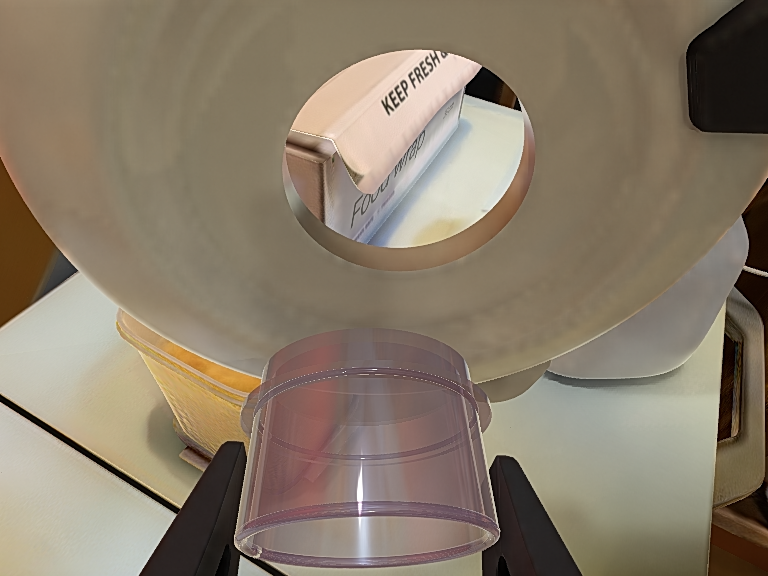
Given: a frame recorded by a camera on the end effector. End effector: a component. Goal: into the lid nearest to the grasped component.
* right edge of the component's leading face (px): [469, 376]
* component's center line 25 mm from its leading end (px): [368, 518]
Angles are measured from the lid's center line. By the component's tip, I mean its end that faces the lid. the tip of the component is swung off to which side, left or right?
right
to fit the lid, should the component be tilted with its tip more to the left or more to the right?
left
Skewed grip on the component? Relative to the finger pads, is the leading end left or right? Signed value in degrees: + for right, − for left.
-3
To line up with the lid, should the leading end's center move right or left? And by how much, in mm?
right, 12 mm
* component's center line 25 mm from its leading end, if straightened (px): [372, 509]
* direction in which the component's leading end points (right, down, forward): [-0.03, -0.80, 0.60]
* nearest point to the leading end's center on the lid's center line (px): [421, 248]
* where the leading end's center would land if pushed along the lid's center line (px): [364, 331]
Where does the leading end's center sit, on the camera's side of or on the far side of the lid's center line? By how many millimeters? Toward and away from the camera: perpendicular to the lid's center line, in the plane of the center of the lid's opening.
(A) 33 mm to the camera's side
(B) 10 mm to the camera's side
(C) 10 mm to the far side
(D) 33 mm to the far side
D
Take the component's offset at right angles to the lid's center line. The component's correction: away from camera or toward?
Toward the camera.
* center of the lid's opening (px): [413, 199]
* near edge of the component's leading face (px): [354, 328]
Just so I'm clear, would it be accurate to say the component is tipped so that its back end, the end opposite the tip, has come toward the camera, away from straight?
No
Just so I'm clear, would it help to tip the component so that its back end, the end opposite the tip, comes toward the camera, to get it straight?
Yes
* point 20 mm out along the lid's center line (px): [427, 280]
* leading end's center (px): [366, 382]
